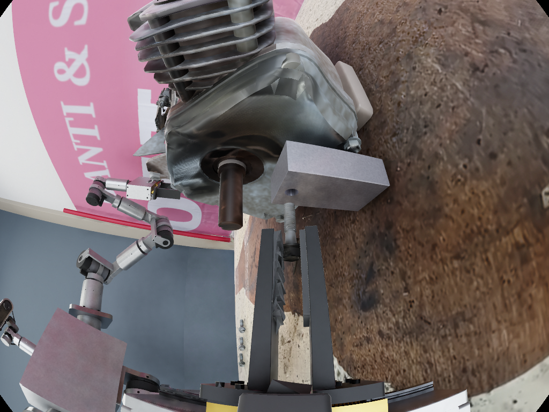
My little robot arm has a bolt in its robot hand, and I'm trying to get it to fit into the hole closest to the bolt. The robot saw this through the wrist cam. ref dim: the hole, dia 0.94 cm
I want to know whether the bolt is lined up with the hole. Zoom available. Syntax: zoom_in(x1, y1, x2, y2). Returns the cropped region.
zoom_in(240, 160, 340, 260)
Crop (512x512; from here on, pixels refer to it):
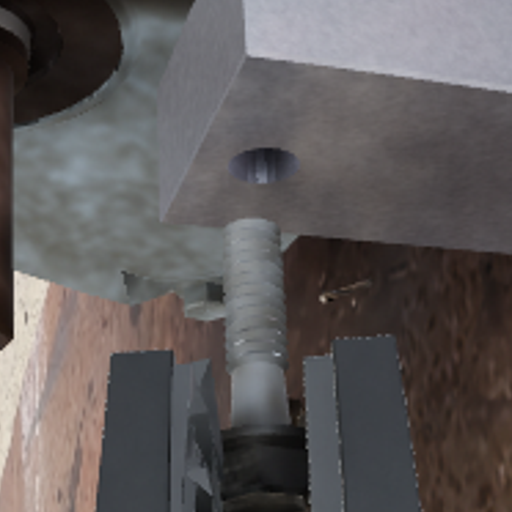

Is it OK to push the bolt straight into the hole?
Not yet. Tilt the bolt's tail end 6° to the far side, pivoting on its leading end. Shift the bolt 2.1 mm right and 3.9 mm to the near side. Then guide it straight in.

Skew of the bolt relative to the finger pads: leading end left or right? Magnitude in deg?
0°

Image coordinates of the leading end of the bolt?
[251, 234]

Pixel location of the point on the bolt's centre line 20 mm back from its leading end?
[257, 373]

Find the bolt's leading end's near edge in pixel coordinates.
[250, 218]

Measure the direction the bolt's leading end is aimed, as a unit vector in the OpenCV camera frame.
[-0.01, -0.85, 0.53]

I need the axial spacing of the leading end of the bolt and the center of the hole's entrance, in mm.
7.9

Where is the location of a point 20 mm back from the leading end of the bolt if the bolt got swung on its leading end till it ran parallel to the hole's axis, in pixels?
[258, 379]

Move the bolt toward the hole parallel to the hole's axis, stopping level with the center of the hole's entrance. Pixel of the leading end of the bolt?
[248, 180]
